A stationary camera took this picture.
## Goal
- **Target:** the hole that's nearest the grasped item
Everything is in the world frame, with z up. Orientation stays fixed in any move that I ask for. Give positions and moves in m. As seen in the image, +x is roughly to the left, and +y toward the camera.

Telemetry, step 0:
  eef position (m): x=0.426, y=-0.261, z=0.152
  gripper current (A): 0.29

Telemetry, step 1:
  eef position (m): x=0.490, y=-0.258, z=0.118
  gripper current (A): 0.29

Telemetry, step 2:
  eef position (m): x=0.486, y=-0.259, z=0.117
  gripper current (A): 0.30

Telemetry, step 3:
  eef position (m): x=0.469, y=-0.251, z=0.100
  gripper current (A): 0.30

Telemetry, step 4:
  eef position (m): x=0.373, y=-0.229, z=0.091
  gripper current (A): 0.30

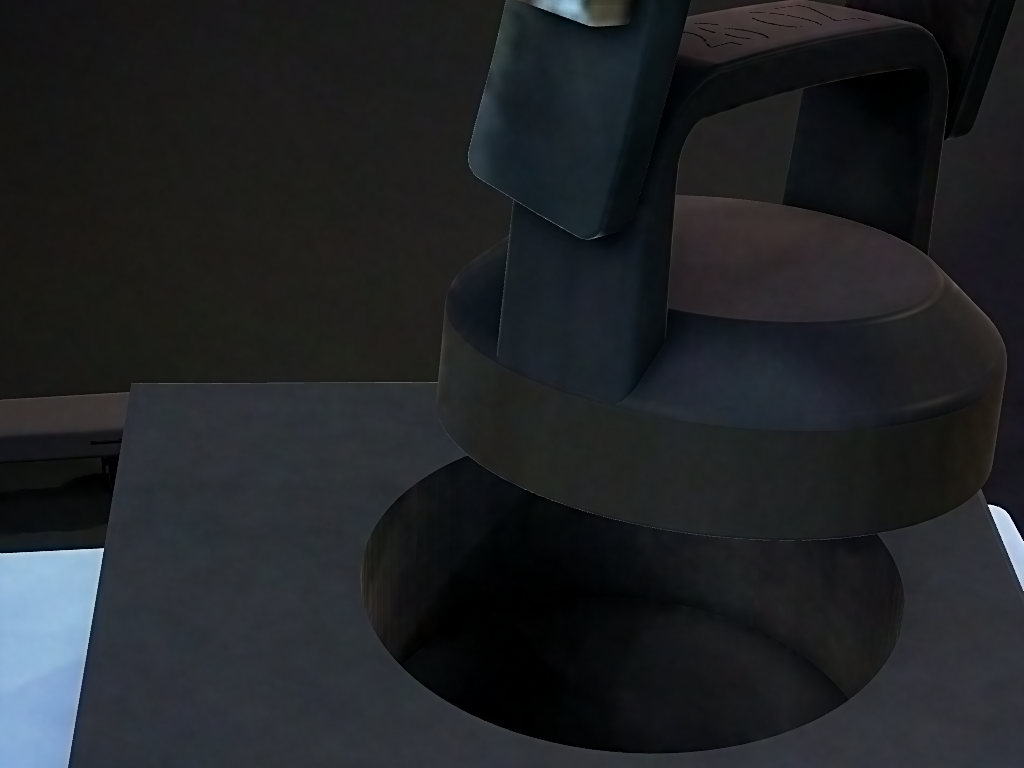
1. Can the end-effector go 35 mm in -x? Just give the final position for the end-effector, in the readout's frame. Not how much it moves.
x=0.338, y=-0.229, z=0.091
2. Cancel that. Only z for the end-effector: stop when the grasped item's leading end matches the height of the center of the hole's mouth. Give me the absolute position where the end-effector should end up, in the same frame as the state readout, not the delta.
x=0.373, y=-0.229, z=0.060
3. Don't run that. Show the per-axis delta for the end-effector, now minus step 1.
x=-0.117, y=0.029, z=-0.027
